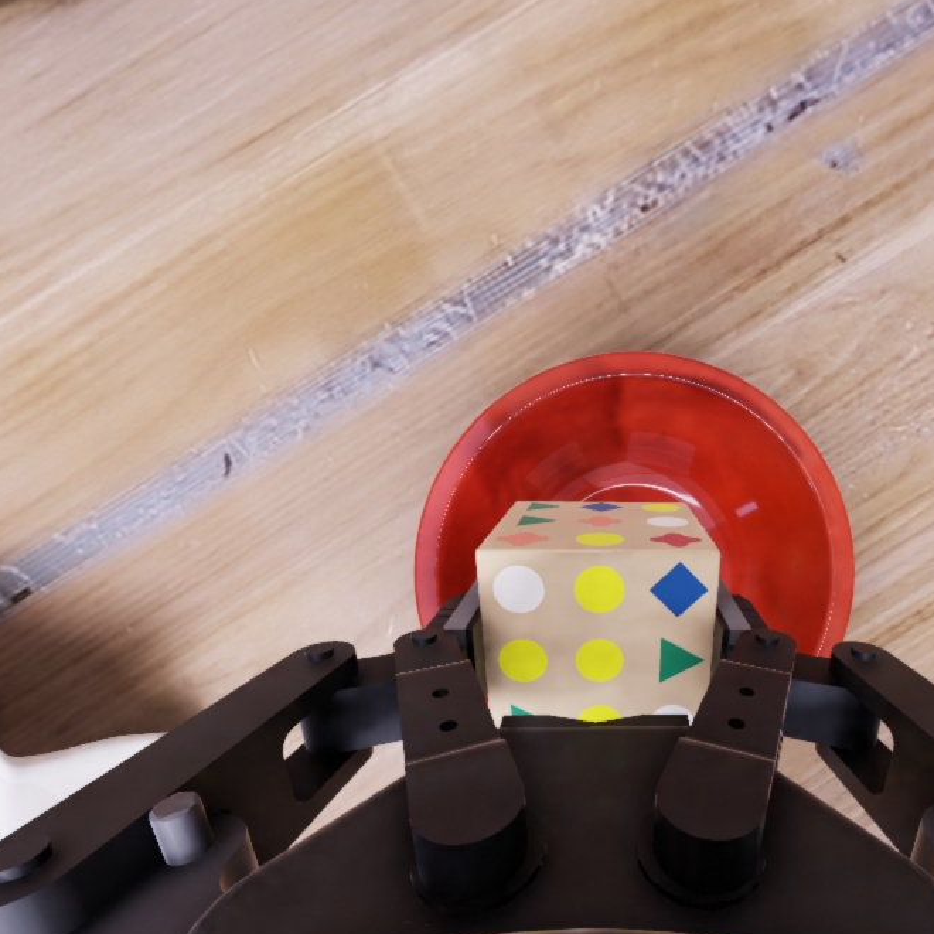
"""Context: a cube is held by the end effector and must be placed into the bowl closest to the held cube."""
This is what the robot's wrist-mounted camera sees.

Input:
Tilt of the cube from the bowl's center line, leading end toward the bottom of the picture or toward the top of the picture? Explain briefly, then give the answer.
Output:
Leading end at [601, 581]
50 mm back along its center line: [599, 648]
If it were straight, that would be at [597, 594]
The difference has a component of 55.1 px toward the bottom of the picture
At about 3.9 px/mm, that's 55.1 / 3.9 = 14.1 mm
Its rear end leans asin(14.1 / 50) = 16° that way, so its leading end points toward the top of the picture
Answer: Up
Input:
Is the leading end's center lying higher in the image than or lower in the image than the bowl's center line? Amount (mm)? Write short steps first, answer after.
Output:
Leading end at [601, 581], bowl at [637, 577]
Gap along the axis ≈ 12.0 mm
Pushed straight in, it lands at [602, 579]
Its miss has a component of 1.6 px toward the bottom of the picture
Scale that way ≈ 2.69 px/mm
Offset = 1.6 / 2.69 = 0.6 mm
Answer: 0.6 mm lower
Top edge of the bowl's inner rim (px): [637, 374]
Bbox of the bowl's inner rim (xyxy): [437, 375, 832, 770]
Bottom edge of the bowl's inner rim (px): [637, 771]
